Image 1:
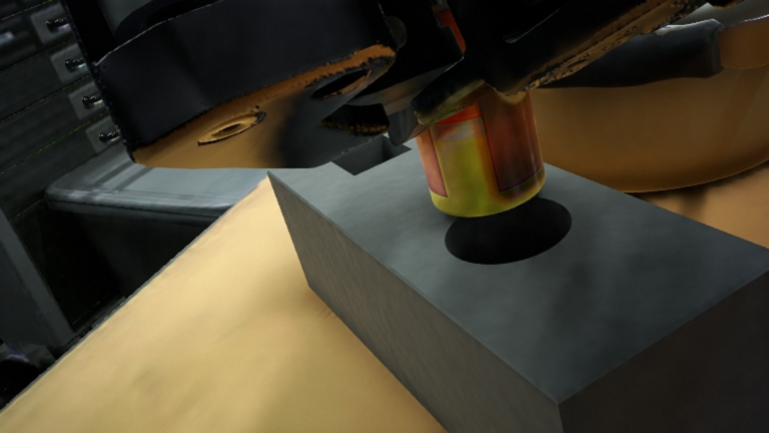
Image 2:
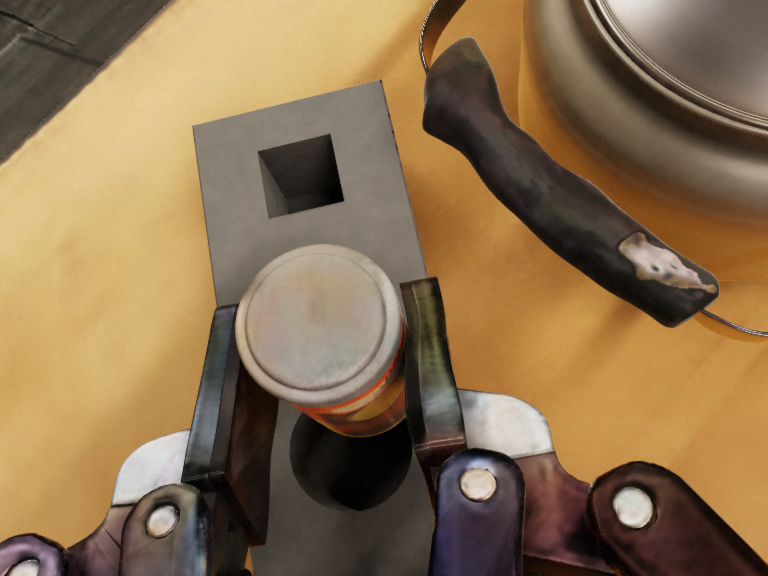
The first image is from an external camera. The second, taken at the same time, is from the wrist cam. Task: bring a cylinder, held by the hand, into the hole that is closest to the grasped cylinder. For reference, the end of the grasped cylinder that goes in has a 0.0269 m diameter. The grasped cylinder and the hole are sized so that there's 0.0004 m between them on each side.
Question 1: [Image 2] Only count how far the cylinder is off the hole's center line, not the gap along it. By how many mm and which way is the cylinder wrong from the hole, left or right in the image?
2.8 mm right
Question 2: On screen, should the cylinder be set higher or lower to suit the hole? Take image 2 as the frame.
lower
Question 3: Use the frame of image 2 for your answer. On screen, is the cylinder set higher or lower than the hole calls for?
higher
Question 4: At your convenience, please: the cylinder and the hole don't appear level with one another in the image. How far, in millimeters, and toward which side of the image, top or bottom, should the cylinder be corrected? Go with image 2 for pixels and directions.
Toward the bottom, 15.1 mm
